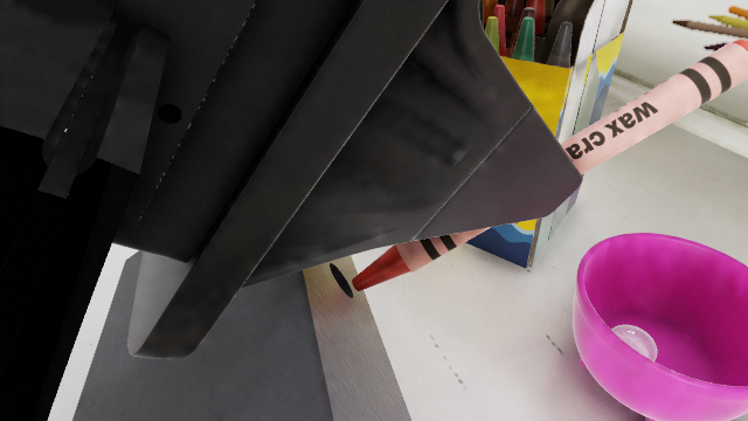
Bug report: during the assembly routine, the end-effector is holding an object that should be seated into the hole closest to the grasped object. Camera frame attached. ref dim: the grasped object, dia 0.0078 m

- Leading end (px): (354,285)
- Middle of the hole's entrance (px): (341,280)
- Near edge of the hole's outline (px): (337,282)
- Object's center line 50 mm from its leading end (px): (553,169)
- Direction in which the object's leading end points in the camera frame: [-0.84, 0.52, 0.16]
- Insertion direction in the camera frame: [-0.83, 0.56, 0.08]
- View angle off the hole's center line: 77°
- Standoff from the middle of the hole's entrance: 1.3 mm
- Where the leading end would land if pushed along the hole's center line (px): (350,288)
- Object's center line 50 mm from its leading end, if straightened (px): (542,161)
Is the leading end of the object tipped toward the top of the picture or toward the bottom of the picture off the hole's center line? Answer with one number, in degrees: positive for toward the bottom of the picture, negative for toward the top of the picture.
-3
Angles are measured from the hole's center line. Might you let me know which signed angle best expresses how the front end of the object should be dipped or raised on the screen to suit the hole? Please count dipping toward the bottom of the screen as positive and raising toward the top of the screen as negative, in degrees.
+3°
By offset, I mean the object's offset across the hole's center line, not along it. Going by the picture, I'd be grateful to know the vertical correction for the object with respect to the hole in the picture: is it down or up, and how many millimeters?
Up, 2.7 mm
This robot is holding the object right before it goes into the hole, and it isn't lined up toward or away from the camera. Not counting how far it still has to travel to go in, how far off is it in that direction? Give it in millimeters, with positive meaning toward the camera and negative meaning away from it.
-2.7 mm
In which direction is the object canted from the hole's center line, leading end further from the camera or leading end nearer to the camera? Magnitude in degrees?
Further, 5°
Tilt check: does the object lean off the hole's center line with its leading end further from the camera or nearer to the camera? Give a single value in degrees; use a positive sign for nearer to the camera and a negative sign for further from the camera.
-5
